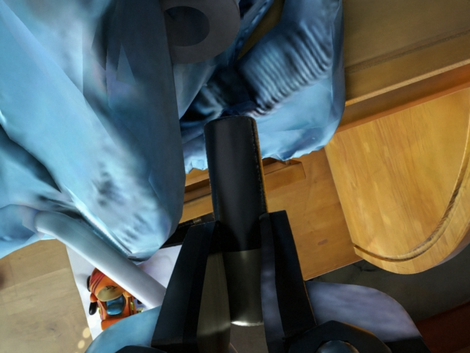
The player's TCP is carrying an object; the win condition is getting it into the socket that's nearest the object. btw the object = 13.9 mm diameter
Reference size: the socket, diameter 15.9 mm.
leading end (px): (229, 122)
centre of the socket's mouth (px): (183, 27)
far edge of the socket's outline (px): (186, 46)
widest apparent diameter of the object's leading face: 54 px
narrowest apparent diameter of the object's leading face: 14 px
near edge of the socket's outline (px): (179, 6)
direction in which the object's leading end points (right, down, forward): [-0.13, -0.99, 0.08]
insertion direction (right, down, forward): [-0.12, -0.95, 0.28]
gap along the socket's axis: 33.0 mm
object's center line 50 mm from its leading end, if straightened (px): (256, 334)
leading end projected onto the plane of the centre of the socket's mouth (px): (215, 18)
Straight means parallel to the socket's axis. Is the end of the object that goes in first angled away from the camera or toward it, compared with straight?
toward
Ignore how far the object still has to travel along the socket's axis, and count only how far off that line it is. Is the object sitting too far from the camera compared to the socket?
No
